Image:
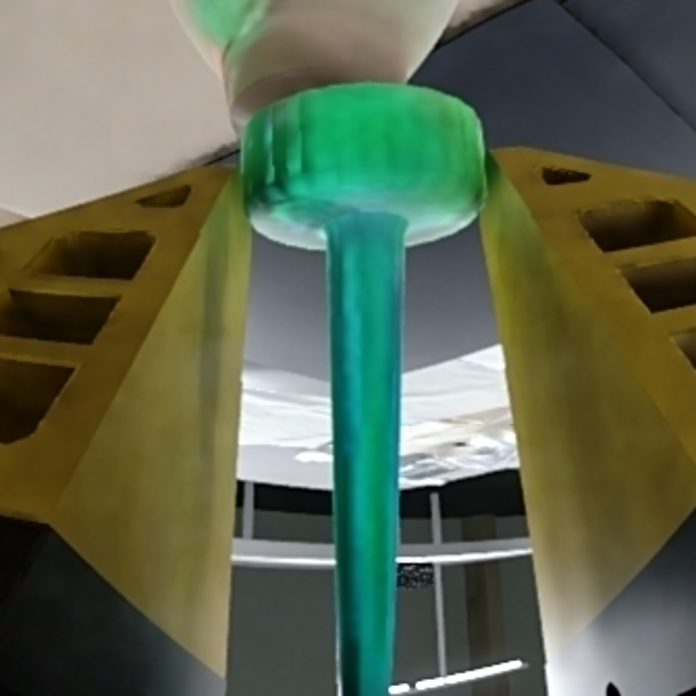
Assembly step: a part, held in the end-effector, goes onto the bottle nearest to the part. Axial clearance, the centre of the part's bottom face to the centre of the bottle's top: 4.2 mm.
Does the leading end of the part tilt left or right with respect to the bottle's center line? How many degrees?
Left, 1 degree

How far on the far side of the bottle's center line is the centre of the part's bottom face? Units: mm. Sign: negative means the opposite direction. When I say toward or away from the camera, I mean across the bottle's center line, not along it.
-2.5

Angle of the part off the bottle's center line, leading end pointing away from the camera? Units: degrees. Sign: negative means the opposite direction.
-10
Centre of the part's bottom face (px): [361, 134]
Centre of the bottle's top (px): [315, 120]
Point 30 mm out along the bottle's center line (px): [315, 321]
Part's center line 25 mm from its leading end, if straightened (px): [368, 307]
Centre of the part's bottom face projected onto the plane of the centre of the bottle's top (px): [359, 109]
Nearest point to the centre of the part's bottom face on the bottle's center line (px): [315, 145]
